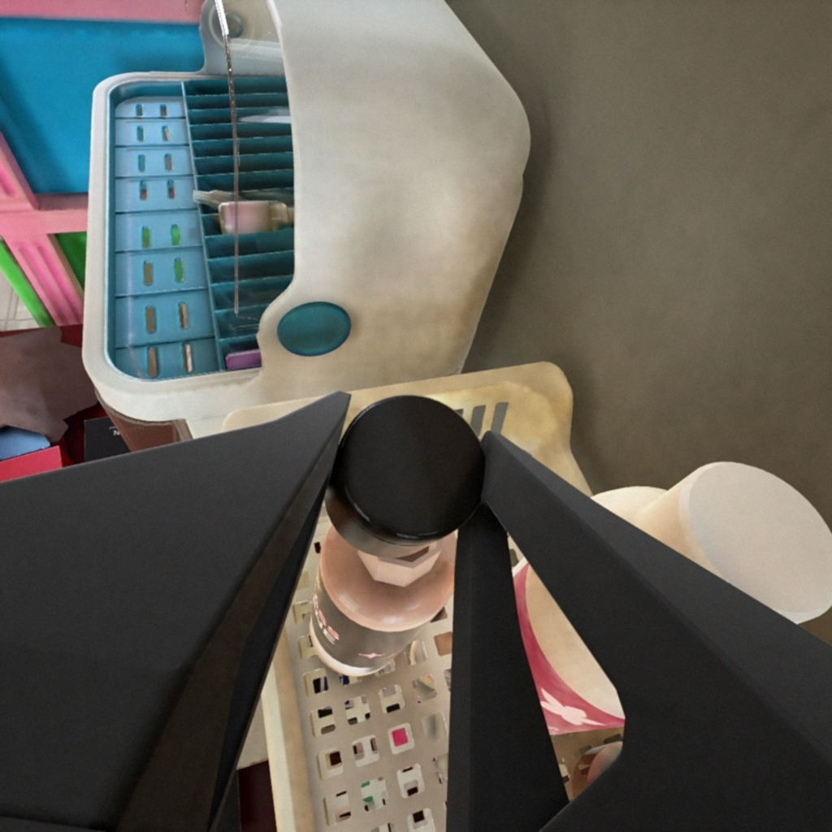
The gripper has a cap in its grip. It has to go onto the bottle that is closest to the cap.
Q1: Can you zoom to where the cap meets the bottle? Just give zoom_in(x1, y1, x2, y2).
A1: zoom_in(260, 400, 520, 660)
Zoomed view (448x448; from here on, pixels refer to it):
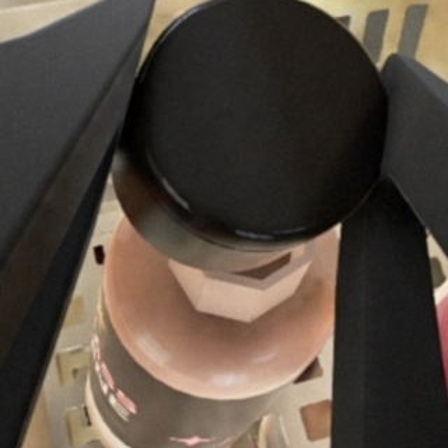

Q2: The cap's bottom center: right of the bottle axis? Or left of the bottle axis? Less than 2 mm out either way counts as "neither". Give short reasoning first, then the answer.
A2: Bottom at (223, 157), bottle at (249, 217)
Gap along the axis ≈ 26.6 mm
Pushed straight on, it lands at (204, 237)
Its miss has a component of 37.6 px left
Scale that way ≈ 6.93 px/mm
Offset = 37.6 / 6.93 = 5.4 mm
So: Left

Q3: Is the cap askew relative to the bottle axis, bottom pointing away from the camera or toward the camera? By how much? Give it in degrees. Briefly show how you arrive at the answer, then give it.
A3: Bottom at (223, 157)
10 mm back along its center line: (239, 134)
If it were straight, that would be at (232, 117)
The difference has a component of 13.0 px toward the camera
At about 8.2 px/mm, that's 13.0 / 8.2 = 1.6 mm
Its rear end leans asin(1.6 / 10) = 9° that way, so its bottom points away from the camera
So: Away, 9°

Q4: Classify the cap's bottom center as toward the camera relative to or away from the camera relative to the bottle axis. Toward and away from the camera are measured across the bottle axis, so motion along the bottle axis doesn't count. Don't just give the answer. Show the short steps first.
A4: Bottom at (223, 157), bottle at (249, 217)
Gap along the axis ≈ 26.6 mm
Pushed straight on, it lands at (204, 237)
Its miss has a component of 32.6 px toward the camera
Scale that way ≈ 6.6 px/mm
Offset = 32.6 / 6.6 = 4.9 mm
So: Toward

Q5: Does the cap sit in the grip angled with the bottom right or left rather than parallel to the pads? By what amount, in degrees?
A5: 0°
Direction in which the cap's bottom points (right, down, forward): [-0.23, 0.38, 0.90]
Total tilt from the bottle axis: 12°
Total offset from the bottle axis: 7.3 mm
